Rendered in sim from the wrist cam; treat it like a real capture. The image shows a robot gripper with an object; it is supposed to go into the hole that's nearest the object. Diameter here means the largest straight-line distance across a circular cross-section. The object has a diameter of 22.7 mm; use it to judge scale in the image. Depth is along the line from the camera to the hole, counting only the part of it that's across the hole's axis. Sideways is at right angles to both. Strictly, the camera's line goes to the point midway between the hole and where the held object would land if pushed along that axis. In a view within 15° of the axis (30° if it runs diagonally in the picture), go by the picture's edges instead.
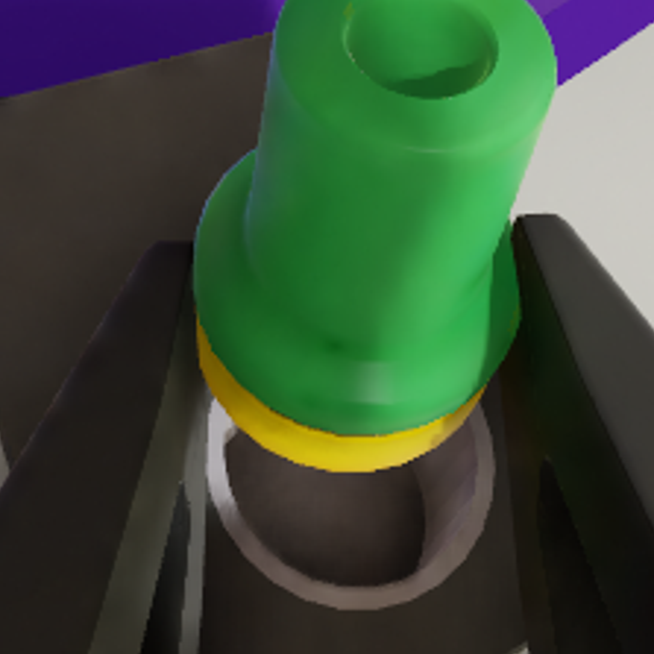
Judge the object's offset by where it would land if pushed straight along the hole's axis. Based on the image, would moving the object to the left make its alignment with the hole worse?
Yes
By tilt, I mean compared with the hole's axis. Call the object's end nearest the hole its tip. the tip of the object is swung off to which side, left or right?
right
